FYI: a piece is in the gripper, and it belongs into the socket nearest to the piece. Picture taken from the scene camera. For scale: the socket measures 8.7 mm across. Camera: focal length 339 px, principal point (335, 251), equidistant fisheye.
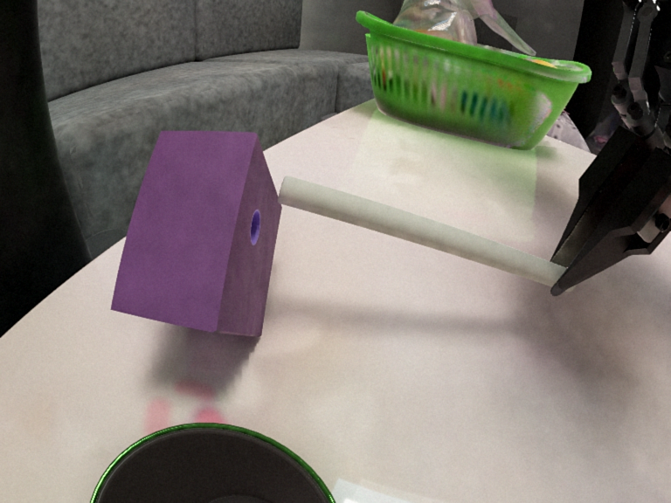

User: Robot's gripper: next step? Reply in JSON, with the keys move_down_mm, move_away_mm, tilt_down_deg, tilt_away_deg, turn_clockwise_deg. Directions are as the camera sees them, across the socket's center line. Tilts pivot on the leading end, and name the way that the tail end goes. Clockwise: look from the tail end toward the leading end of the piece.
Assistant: {"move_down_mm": 10.9, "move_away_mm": -3.7, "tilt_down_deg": -10, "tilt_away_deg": -6, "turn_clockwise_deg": 0}
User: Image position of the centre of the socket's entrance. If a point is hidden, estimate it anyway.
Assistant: (255, 227)
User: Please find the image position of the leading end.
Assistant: (281, 189)
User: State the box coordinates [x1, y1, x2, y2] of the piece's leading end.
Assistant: [277, 175, 285, 202]
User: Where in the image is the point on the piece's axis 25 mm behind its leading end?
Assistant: (368, 214)
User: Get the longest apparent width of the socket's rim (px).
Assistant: 33
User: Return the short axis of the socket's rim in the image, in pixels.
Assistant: 8
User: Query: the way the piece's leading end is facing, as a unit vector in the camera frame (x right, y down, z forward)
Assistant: [-0.96, -0.27, -0.11]
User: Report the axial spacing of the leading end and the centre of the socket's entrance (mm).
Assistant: 5
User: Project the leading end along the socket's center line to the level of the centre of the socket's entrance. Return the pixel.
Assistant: (263, 187)
